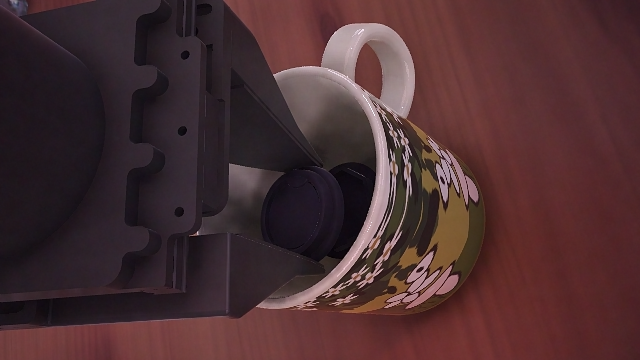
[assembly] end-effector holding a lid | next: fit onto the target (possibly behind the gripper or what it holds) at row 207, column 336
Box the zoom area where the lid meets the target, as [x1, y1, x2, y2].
[220, 120, 390, 290]
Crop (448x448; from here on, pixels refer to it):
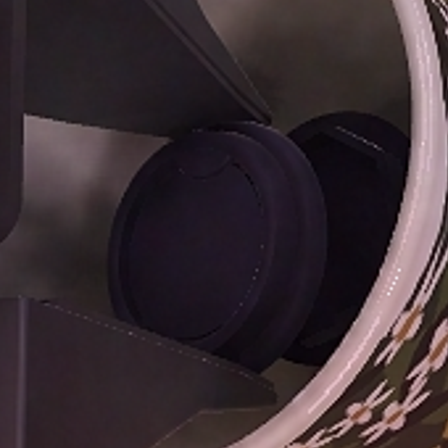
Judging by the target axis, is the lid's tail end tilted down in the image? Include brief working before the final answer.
Leading end at [224, 255]
10 mm back along its center line: [172, 241]
If it were straight, that would be at [176, 239]
The difference has a component of 2.7 px down in the image
At about 7.75 px/mm, that's 2.7 / 7.75 = 0.3 mm
Its tail end leans asin(0.3 / 10) = 2° that way, so its leading end points up in the image
Answer: yes
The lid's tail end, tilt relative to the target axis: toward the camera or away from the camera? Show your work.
Leading end at [224, 255]
10 mm back along its center line: [172, 241]
If it were straight, that would be at [176, 239]
The difference has a component of 3.2 px away from the camera
At about 5.68 px/mm, that's 3.2 / 5.68 = 0.6 mm
Its tail end leans asin(0.6 / 10) = 3° that way, so its leading end points toward the camera
Answer: away
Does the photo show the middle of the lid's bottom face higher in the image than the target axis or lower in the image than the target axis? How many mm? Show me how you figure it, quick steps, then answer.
Leading end at [224, 255], target at [308, 231]
Gap along the axis ≈ 10.0 mm
Pushed straight on, it lands at [271, 269]
Its miss has a component of 47.4 px down in the image
Scale that way ≈ 7.36 px/mm
Offset = 47.4 / 7.36 = 6.4 mm
Answer: 6.4 mm lower
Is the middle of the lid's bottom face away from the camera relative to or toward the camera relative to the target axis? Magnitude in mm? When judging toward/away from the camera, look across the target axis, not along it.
4.2 mm away
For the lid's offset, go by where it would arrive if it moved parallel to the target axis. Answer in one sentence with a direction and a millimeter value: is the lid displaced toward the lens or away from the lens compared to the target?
It is displaced 4.2 mm away from the lens.
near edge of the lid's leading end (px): [320, 287]
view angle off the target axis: 39°
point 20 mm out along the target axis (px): [214, 199]
